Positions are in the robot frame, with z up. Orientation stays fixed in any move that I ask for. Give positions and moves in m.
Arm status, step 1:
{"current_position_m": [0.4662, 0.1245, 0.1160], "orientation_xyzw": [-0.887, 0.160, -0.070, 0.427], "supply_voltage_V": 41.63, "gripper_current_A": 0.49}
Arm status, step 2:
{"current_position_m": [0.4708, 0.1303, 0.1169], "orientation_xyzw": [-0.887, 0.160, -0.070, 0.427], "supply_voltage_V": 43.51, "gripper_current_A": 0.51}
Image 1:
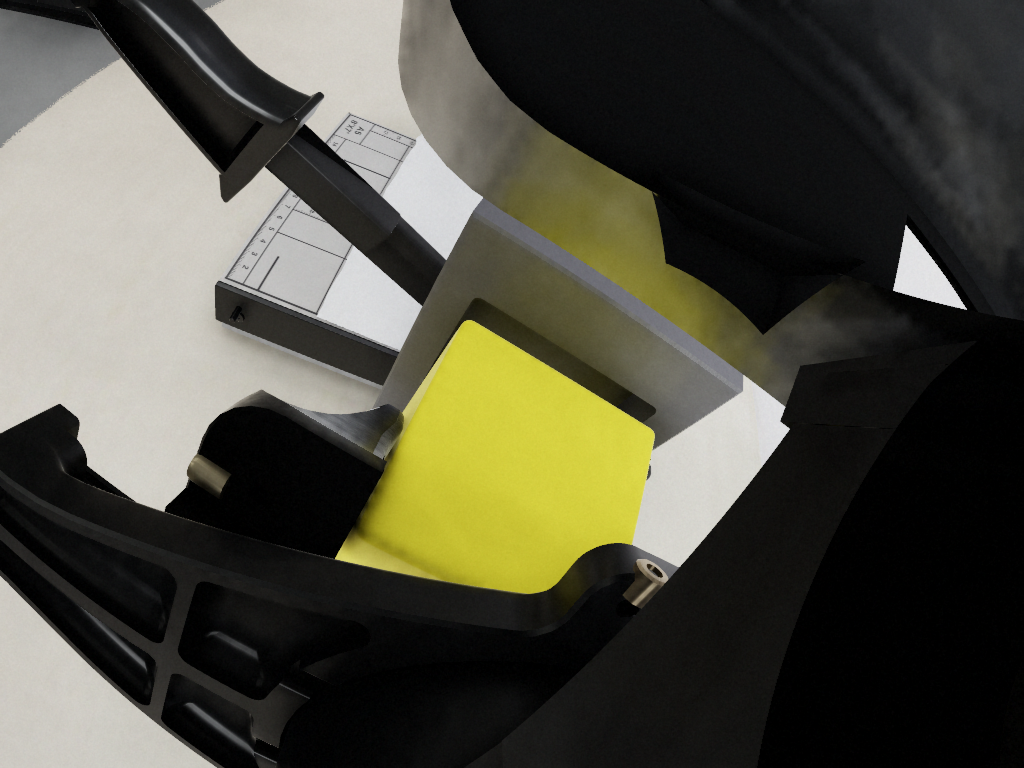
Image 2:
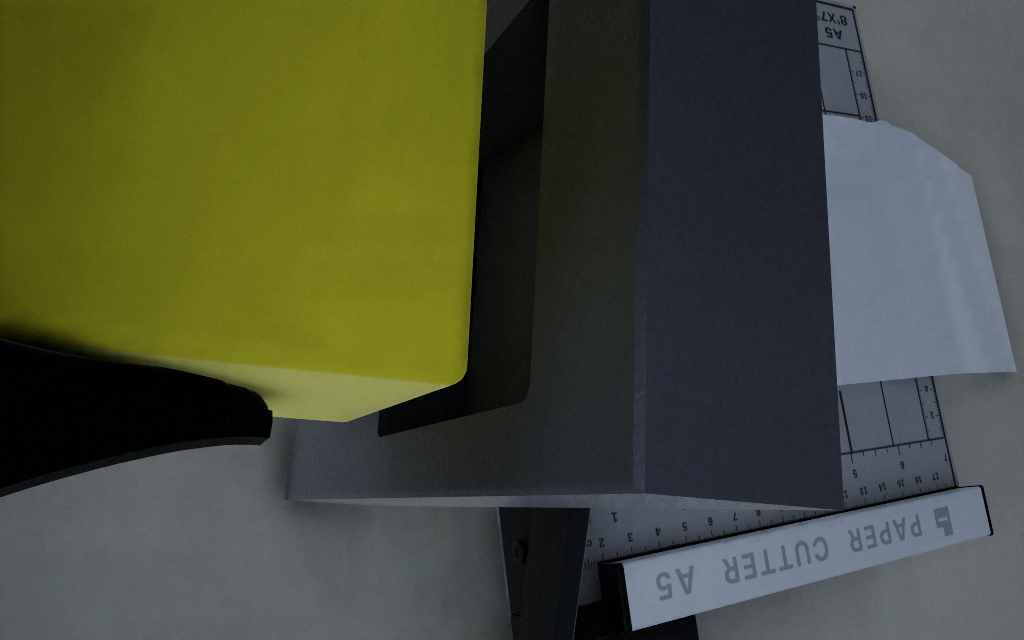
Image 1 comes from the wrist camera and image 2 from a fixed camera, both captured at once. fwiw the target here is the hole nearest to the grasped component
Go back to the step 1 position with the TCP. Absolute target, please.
[0.4662, 0.1245, 0.1160]
